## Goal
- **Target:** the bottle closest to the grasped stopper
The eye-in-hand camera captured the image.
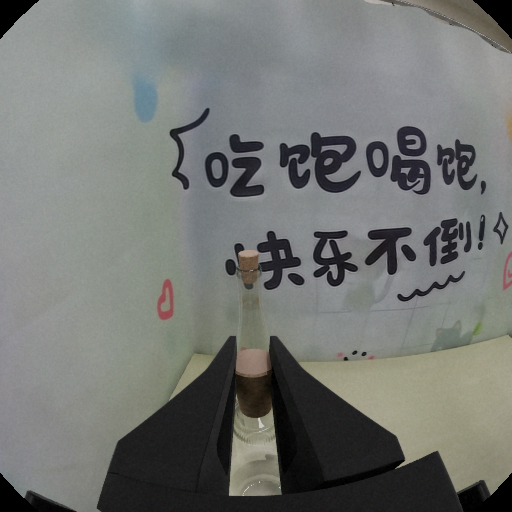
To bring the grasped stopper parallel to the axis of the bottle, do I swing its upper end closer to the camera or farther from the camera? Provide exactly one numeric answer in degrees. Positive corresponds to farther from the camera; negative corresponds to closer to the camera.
-9
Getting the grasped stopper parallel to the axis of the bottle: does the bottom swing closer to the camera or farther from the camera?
farther
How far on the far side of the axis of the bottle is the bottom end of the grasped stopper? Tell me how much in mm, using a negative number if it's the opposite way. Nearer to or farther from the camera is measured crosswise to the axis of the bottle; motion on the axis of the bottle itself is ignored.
-0.4
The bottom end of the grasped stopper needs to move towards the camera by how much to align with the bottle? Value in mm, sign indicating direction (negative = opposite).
-0.4
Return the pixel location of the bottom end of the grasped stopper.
(255, 407)
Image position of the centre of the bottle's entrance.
(256, 412)
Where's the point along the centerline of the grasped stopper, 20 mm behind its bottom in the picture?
(254, 381)
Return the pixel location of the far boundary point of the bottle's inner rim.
(254, 397)
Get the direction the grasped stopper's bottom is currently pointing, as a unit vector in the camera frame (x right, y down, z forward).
[0.03, 0.98, 0.18]
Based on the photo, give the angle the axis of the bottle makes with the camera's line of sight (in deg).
32
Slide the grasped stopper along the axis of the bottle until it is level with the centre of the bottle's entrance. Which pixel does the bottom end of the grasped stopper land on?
(256, 413)
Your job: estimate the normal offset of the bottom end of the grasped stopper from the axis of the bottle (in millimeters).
0.4
